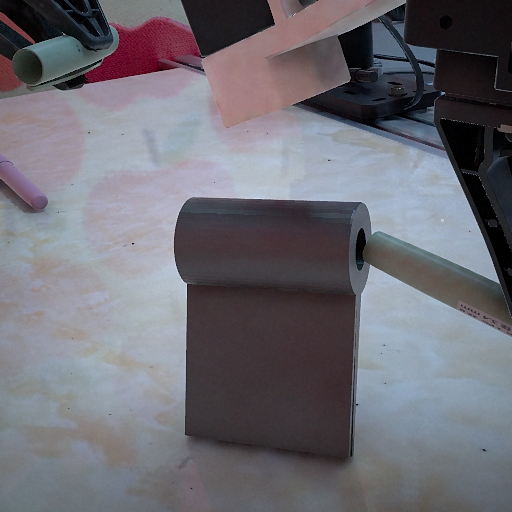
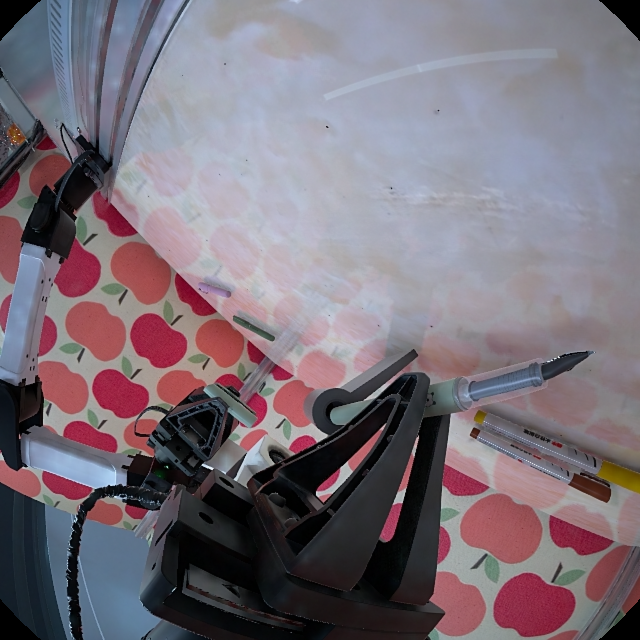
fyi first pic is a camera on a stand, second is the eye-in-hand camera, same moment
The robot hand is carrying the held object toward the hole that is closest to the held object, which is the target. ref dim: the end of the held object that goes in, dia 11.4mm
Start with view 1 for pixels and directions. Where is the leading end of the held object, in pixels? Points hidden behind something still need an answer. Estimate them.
(368, 244)
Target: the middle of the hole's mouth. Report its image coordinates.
(360, 249)
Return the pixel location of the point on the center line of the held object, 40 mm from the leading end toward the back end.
(499, 307)
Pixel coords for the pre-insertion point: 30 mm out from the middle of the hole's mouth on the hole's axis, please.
(467, 254)
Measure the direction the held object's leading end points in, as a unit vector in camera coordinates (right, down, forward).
[-0.82, -0.42, 0.38]
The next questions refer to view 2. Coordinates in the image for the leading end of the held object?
(336, 416)
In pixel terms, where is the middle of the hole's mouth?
(336, 412)
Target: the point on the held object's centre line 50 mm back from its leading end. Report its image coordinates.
(402, 406)
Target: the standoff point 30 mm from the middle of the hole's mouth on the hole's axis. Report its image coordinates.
(349, 416)
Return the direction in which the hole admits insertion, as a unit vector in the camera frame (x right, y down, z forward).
[-0.15, 0.23, 0.96]
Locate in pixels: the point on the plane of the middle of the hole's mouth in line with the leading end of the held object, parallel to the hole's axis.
(335, 415)
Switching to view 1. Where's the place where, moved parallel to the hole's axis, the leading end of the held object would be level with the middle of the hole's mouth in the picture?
(359, 244)
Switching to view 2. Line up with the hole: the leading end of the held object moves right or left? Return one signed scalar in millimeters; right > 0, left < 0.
0
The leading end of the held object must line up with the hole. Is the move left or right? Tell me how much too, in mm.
0 mm
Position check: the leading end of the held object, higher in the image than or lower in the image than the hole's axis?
lower
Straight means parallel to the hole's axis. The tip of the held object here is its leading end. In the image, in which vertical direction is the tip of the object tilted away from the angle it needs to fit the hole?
Down
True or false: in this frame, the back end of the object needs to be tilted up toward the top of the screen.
False
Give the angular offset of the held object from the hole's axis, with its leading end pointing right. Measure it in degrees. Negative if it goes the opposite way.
-21
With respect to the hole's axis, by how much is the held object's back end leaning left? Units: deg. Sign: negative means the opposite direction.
-21
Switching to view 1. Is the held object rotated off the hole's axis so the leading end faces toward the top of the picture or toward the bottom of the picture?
up
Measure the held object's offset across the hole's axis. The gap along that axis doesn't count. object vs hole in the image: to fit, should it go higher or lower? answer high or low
low
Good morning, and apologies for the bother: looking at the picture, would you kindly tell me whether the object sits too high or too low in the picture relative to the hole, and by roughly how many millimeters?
Too high, by 1 mm
